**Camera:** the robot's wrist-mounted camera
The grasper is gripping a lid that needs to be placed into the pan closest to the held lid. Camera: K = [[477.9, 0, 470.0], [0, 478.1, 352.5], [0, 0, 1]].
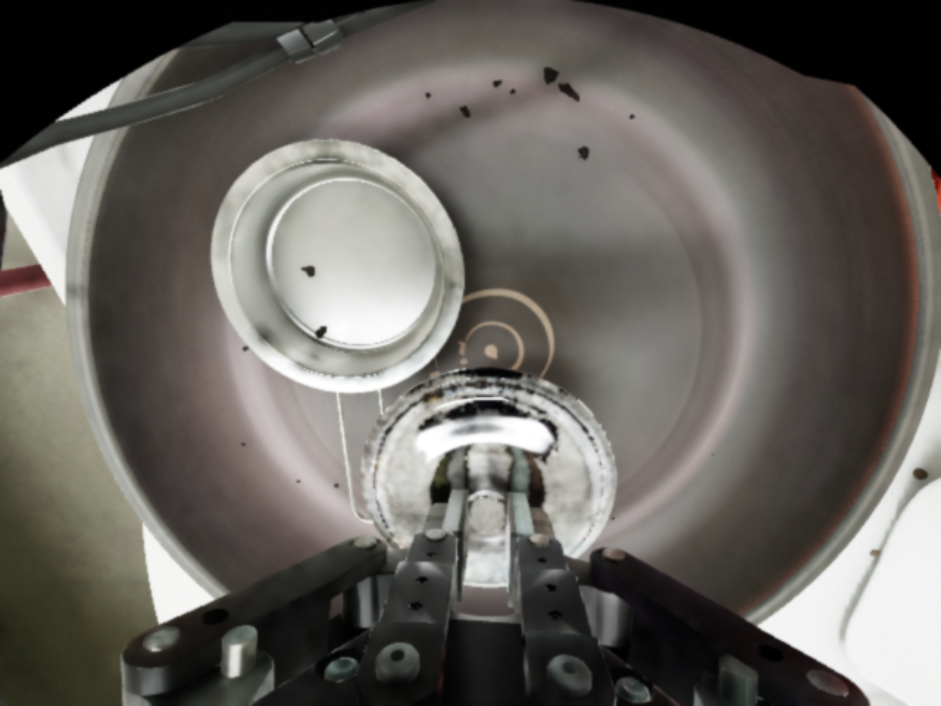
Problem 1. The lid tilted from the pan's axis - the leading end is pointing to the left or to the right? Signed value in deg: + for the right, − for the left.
0

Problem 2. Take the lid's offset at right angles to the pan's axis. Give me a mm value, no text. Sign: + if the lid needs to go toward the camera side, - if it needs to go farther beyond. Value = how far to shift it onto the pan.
32.5

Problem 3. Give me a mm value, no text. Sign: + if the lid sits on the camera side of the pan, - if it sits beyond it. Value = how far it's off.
-32.5
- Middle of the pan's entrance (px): (488, 403)
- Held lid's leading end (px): (487, 485)
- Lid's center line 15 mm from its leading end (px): (486, 510)
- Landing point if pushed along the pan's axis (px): (487, 479)
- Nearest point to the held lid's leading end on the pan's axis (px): (488, 407)
